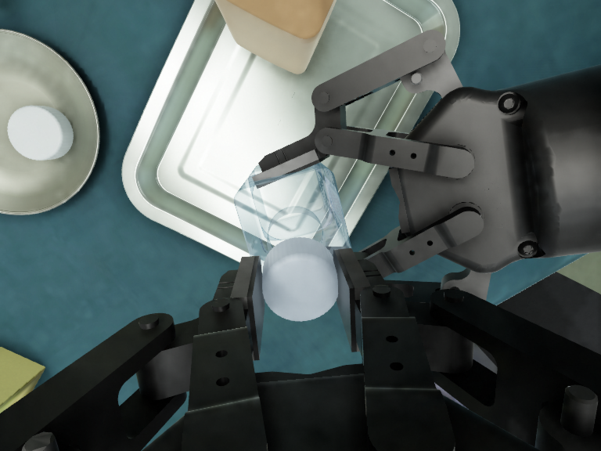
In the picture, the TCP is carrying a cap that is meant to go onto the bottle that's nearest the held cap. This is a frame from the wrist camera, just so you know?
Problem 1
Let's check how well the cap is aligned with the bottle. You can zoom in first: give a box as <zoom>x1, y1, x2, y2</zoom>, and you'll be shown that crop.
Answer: <zoom>190, 180, 390, 380</zoom>
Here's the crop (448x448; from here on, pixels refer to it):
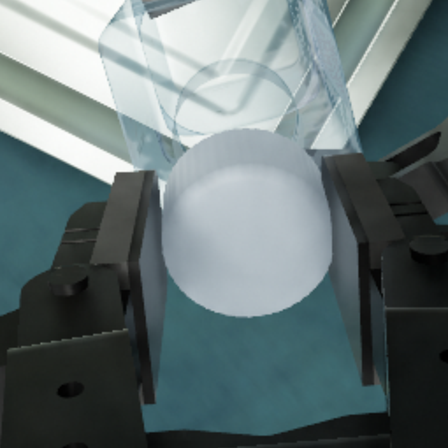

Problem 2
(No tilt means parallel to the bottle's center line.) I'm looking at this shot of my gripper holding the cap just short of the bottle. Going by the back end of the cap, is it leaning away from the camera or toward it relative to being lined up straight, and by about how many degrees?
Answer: Away from the camera, 9°

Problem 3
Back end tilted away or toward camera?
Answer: away

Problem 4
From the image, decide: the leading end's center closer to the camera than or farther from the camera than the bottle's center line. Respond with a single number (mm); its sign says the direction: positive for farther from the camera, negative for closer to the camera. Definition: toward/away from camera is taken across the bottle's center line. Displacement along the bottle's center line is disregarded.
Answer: +11.2

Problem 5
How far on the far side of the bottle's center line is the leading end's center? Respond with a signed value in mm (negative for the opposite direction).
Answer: +11.2

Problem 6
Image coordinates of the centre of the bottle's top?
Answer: (235, 115)

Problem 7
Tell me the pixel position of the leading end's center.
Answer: (244, 202)

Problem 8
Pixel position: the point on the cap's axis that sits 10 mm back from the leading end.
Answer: (247, 229)

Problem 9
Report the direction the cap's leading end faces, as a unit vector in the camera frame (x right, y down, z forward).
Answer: [-0.05, -0.37, 0.93]

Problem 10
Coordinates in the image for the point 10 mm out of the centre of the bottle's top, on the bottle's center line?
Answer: (236, 127)

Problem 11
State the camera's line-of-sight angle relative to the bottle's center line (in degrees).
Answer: 14

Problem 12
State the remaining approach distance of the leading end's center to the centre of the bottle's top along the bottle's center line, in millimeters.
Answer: Hard to tell from nearly end-on: probably 10 to 29 mm. A side view would help.

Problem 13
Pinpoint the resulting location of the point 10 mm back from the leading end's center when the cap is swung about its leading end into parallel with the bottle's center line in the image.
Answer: (247, 221)

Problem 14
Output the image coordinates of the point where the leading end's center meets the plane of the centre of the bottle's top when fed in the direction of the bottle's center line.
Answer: (240, 169)

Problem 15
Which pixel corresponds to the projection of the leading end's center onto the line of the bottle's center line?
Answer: (238, 142)
